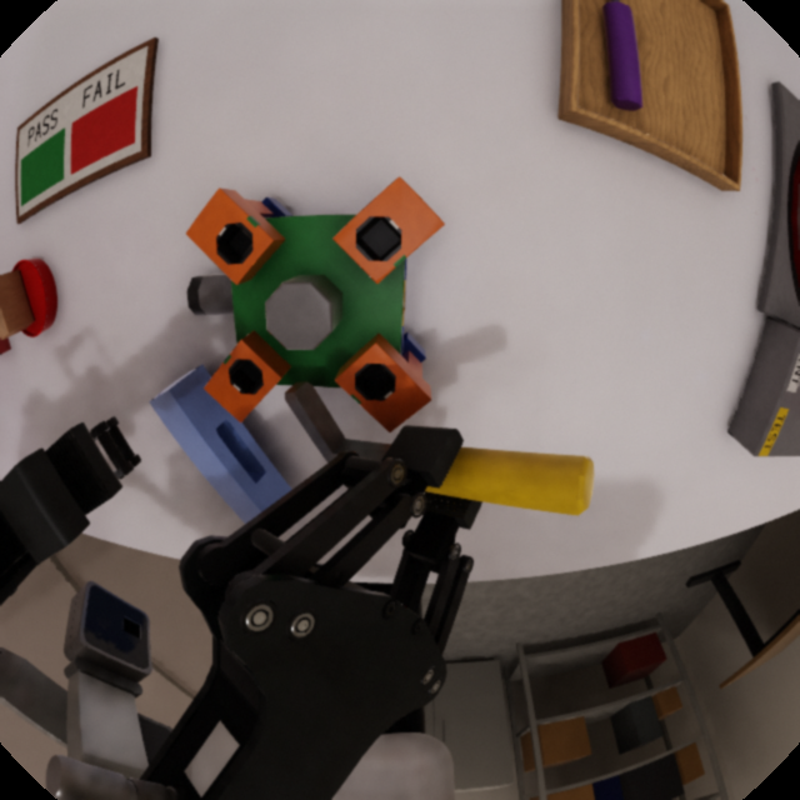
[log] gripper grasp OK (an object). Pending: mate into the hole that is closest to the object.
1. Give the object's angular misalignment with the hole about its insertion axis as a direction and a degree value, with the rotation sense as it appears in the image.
anticlockwise 2 deg
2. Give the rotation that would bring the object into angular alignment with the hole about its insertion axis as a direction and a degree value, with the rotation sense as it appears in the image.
clockwise 2 deg
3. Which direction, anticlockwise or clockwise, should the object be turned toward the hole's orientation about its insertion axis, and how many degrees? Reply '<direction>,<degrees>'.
clockwise,2
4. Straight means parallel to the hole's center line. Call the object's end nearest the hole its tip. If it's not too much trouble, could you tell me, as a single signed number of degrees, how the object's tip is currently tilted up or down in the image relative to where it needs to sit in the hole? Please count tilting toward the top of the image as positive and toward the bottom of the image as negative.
+8°
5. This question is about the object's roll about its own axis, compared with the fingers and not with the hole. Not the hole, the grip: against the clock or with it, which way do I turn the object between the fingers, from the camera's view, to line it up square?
against
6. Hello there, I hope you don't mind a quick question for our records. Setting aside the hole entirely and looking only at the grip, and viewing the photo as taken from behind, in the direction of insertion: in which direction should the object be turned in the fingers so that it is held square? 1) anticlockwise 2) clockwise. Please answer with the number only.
1
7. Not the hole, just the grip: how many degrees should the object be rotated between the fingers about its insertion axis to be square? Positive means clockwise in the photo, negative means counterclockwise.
-6°
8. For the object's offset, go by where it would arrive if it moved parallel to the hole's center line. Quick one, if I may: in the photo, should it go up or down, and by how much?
Down, 8.8 mm
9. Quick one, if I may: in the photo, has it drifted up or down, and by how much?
Up, 8.8 mm
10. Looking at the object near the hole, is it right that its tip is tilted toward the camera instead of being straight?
No
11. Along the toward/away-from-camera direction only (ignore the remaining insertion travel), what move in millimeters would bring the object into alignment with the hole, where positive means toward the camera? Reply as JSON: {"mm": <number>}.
{"mm": -4.0}
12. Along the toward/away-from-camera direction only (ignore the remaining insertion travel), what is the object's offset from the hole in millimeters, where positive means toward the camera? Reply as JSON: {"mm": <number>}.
{"mm": 4.0}
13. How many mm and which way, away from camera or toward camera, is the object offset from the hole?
4.0 mm toward the camera.
